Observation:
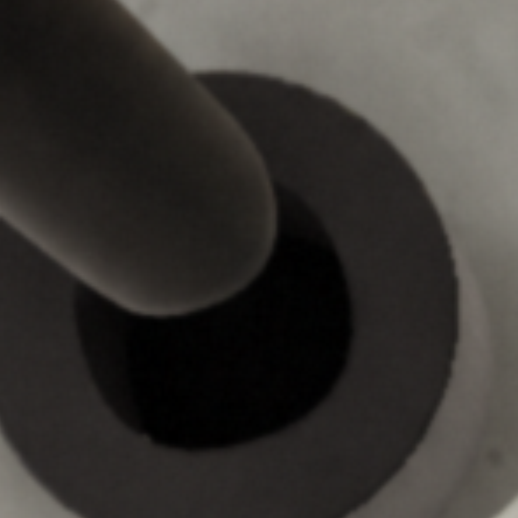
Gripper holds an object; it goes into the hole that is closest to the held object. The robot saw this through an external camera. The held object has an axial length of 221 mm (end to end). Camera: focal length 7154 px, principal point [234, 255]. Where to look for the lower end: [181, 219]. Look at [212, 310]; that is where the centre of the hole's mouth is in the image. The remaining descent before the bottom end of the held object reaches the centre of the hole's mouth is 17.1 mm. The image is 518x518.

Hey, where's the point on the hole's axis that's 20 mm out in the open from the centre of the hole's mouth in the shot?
[174, 265]
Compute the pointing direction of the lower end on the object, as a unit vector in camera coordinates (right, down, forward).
[0.21, 0.19, 0.96]
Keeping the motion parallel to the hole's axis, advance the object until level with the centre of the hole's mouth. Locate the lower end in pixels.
[213, 260]
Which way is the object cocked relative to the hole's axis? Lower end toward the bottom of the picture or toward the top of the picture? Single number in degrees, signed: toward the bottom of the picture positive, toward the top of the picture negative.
3
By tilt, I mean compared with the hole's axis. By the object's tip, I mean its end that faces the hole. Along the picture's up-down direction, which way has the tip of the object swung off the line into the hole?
Downward
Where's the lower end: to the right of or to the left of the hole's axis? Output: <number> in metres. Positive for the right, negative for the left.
0.0000
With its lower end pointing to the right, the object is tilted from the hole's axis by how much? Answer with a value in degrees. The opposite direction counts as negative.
6
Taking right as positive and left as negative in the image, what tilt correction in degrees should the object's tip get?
-6°
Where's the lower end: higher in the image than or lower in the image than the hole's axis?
higher
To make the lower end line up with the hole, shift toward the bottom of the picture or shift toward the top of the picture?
down
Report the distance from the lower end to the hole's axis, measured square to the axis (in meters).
0.0031 m
